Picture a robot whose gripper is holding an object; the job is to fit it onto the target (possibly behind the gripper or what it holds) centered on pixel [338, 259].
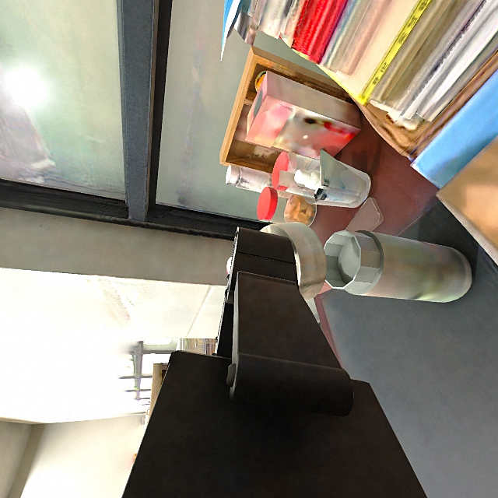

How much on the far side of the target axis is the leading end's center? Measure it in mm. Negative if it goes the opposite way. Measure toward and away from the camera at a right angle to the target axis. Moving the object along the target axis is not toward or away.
-18
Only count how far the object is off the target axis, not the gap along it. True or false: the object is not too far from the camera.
True
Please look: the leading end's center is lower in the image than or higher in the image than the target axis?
lower
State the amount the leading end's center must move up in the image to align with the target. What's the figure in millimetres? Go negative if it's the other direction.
6
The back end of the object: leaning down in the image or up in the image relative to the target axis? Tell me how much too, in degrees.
down, 13 deg
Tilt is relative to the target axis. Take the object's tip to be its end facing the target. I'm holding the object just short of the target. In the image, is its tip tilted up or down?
Up
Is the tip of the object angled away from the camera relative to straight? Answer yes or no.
yes
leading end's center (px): (295, 261)
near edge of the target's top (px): (360, 262)
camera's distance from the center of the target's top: 24.3 cm
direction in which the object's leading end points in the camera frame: [0.85, -0.10, 0.52]
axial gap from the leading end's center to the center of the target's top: 55 mm
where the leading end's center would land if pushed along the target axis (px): (352, 268)
